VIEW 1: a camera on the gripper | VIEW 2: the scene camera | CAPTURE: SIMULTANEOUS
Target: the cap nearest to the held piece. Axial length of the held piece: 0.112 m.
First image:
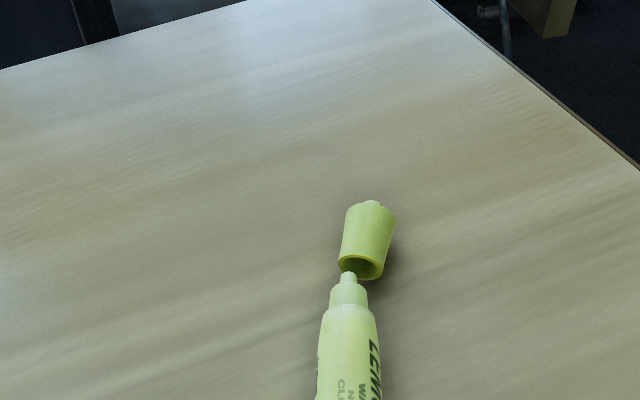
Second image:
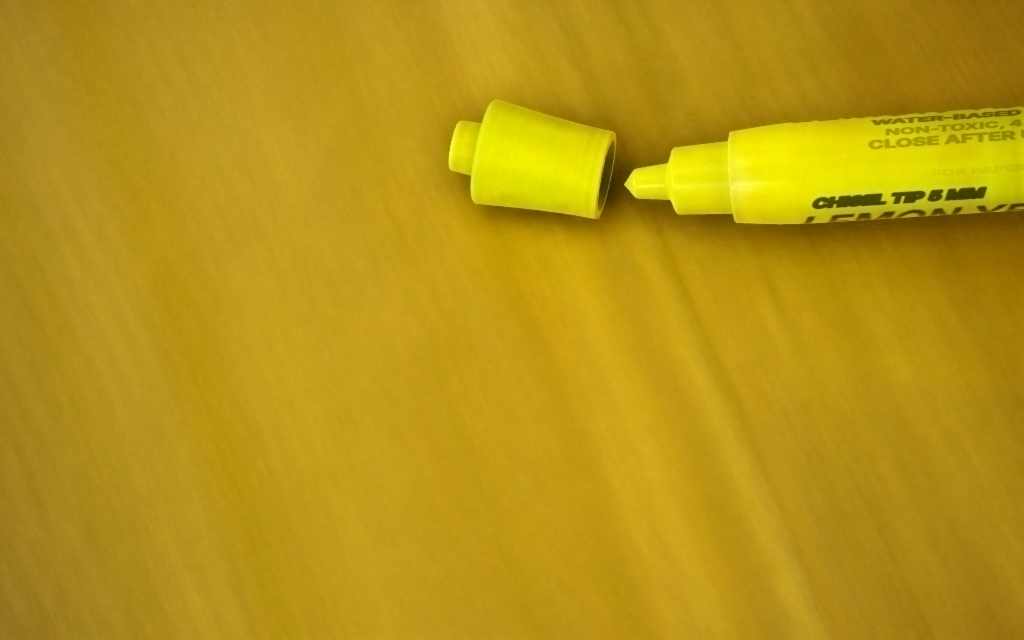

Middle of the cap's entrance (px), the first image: [359, 268]
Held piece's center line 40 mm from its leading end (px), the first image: [348, 384]
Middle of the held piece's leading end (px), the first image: [348, 272]
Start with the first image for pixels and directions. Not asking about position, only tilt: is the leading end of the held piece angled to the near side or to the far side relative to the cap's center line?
Far side
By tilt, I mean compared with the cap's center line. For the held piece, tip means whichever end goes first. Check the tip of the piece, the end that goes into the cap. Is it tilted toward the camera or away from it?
Away from it
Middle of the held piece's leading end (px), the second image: [624, 184]
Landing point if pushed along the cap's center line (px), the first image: [350, 262]
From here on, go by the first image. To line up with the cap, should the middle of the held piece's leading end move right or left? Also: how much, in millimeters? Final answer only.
Right, 3.4 mm
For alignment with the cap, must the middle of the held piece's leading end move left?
No
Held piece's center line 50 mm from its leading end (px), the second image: [911, 165]
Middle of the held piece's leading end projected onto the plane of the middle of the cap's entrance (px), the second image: [602, 180]
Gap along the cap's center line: 3.9 mm
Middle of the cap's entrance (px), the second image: [606, 175]
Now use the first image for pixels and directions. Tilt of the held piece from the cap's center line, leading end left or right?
Left
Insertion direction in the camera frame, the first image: [0.24, -0.75, 0.62]
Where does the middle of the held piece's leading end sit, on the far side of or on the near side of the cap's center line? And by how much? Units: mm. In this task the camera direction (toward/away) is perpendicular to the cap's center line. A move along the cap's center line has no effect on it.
Near side, 2.2 mm
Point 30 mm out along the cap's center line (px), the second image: [773, 209]
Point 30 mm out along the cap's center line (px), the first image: [341, 350]
